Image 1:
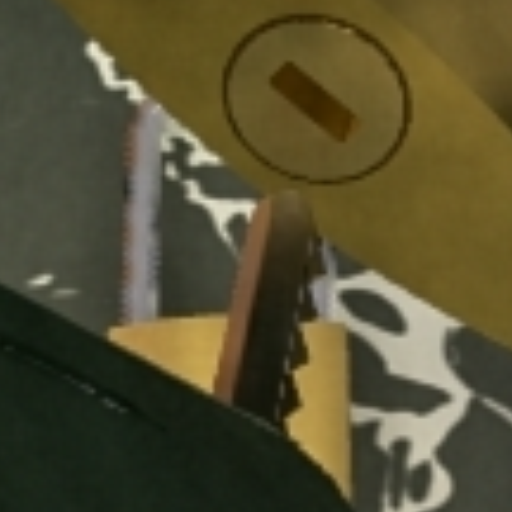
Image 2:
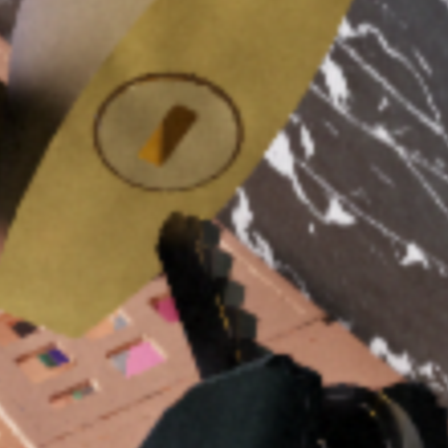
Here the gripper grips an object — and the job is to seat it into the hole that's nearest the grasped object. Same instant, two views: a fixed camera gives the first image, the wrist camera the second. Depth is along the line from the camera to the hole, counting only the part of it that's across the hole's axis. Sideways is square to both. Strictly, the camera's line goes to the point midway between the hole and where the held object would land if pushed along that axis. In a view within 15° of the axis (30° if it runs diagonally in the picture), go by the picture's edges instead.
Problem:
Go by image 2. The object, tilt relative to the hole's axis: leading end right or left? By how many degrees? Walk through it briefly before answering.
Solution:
Leading end at (174, 222)
10 mm back along its center line: (205, 304)
If it were straight, that would be at (177, 313)
The difference has a component of 28.6 px right
At about 14.28 px/mm, that's 28.6 / 14.28 = 2.0 mm
Its back end leans asin(2.0 / 10) = 12° that way, so its leading end points left
Answer: Left, 12°
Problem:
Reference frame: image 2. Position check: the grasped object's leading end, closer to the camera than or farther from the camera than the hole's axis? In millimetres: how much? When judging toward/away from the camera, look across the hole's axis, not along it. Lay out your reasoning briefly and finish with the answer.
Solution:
Image 2: leading end at (174, 222), hole at (168, 135)
Image 1: leading end at (290, 199), hole at (316, 102)
Let g be the gap along the axis, d the offset away from image 2's camera, and s the offset to the right in image 2
s ≈ 0.3 mm
In image 2 it looks 6.5 mm out along the axis: 0.6 g + 0.8 d = 6.5
In image 1 it looks 0.5 mm across the axis (right is positive): -0.99 d + 0.15 s = 0.5
Solving: g = 11.4 mm, d = -0.5 mm
Answer: Closer, 0.5 mm
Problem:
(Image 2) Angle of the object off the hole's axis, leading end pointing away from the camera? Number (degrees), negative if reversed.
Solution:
4
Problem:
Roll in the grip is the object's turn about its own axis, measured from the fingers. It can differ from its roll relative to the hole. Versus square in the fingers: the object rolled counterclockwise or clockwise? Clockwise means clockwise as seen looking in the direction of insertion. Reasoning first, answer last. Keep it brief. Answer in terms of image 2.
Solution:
Across its leading end, its midline runs from (160, 239) to (189, 205)
Square in the fingers, that would run from (162, 240) to (186, 204)
So it's rolled about 7° clockwise
Answer: Clockwise
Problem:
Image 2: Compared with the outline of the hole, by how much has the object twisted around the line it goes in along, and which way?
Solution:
Clockwise, 10°.
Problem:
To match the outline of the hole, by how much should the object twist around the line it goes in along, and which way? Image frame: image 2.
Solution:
Anticlockwise, 10°.
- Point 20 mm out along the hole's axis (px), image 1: (255, 271)
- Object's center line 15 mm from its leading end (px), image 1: (252, 386)
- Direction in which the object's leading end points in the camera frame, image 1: [0.02, -0.74, 0.68]
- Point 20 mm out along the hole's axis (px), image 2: (172, 306)
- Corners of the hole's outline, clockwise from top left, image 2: (174, 101), (200, 113), (162, 168), (136, 157)
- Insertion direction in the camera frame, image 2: [-0.02, -0.63, 0.77]
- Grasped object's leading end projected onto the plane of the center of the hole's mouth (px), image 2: (172, 130)
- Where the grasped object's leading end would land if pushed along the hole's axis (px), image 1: (322, 108)
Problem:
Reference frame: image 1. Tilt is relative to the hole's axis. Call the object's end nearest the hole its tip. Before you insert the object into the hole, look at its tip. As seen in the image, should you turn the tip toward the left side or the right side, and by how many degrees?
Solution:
The right side, 5 degrees
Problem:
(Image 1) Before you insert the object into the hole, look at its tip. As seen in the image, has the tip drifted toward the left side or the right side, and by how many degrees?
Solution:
The left side, 5 degrees
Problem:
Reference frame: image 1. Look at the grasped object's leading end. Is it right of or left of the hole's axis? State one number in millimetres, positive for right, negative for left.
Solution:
0.5
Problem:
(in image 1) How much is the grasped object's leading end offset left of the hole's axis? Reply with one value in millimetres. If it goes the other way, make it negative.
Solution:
-0.5
